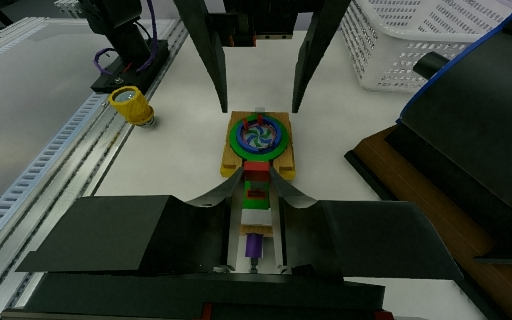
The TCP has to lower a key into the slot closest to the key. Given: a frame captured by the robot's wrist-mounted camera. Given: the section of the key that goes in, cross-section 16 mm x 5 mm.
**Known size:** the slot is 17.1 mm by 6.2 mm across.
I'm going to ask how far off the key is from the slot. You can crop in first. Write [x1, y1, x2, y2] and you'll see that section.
[220, 130, 320, 230]
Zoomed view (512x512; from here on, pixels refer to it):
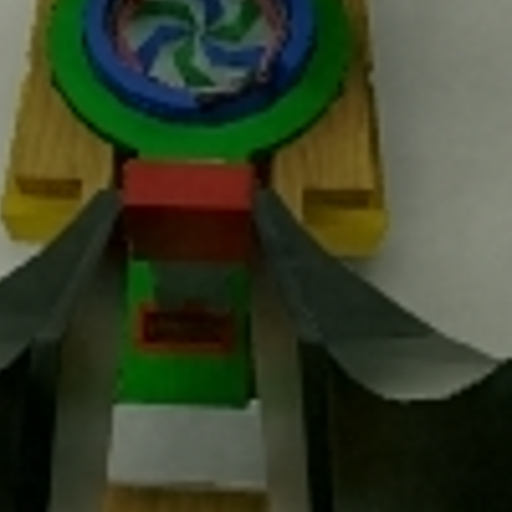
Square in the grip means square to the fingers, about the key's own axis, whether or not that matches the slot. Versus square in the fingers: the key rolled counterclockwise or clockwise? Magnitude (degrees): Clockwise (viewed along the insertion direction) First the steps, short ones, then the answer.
Across its bottom, its midline runs from (161, 307) to (227, 309)
Square in the fingers, that would run from (161, 308) to (227, 309)
So it's rolled about 1° clockwise
Answer: Clockwise, 1°
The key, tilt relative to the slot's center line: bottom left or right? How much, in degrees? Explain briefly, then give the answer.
Bottom at (194, 308)
50 mm back along its center line: (188, 189)
If it were straight, that would be at (194, 203)
The difference has a component of 6.3 px left
At about 5.96 px/mm, that's 6.3 / 5.96 = 1.1 mm
Its rear end leans asin(1.1 / 50) = 1° that way, so its bottom points right
Answer: Right, 1°
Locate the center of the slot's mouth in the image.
(185, 327)
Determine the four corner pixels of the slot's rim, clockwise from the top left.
(147, 312), (225, 315), (224, 343), (145, 340)
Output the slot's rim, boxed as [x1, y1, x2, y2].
[145, 312, 225, 343]
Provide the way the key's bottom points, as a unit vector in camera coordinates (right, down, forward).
[0.03, 0.56, 0.83]
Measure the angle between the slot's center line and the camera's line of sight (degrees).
19°
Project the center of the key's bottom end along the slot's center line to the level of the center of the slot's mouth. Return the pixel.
(194, 318)
